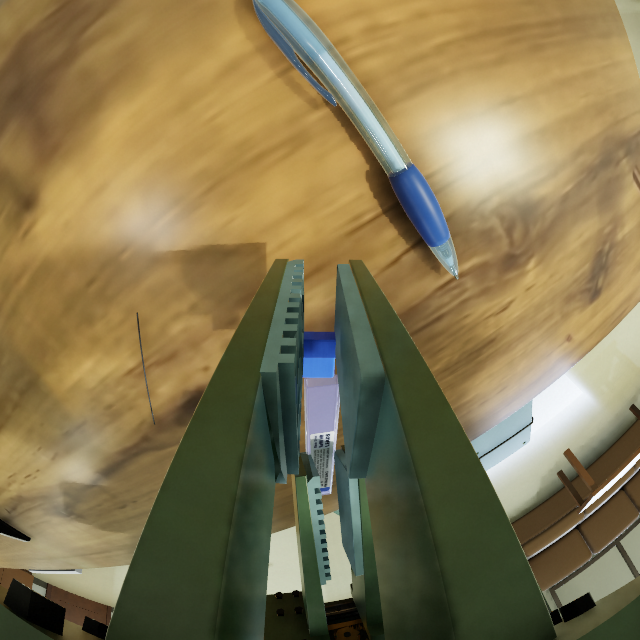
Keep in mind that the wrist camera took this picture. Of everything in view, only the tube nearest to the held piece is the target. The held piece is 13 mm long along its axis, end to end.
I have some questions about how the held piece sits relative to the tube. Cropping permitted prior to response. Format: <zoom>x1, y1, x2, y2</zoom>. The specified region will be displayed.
<zoom>270, 320, 370, 420</zoom>
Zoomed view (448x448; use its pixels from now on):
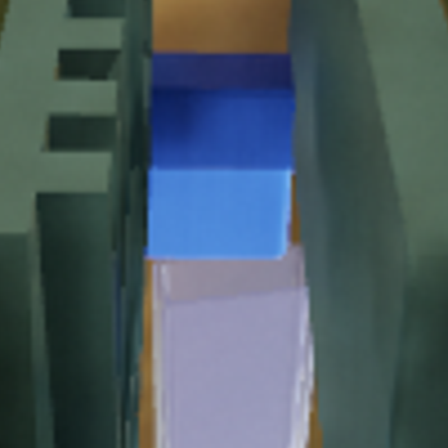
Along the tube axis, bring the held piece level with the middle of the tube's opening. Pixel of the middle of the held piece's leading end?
[211, 292]
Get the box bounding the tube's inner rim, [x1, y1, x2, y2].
[159, 247, 312, 302]
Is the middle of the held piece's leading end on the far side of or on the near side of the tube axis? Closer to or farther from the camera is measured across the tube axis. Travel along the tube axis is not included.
Near side
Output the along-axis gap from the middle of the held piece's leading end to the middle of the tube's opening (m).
0.0042
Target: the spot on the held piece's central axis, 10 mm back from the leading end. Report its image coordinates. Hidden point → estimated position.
[214, 109]
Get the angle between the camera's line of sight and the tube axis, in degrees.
47
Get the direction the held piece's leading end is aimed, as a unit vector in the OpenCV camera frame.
[-0.02, 0.89, 0.46]
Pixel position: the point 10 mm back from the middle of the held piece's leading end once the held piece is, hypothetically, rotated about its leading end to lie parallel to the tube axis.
[213, 115]
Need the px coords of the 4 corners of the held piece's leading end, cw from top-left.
[139, 226], [284, 227], [287, 261], [136, 260]
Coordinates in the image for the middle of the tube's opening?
[235, 274]
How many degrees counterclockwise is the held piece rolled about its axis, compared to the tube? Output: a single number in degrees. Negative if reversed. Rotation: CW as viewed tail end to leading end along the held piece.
-10
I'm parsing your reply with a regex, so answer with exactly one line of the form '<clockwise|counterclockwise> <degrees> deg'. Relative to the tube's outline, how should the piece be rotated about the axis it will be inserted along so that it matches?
counterclockwise 10 deg
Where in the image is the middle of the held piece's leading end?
[212, 243]
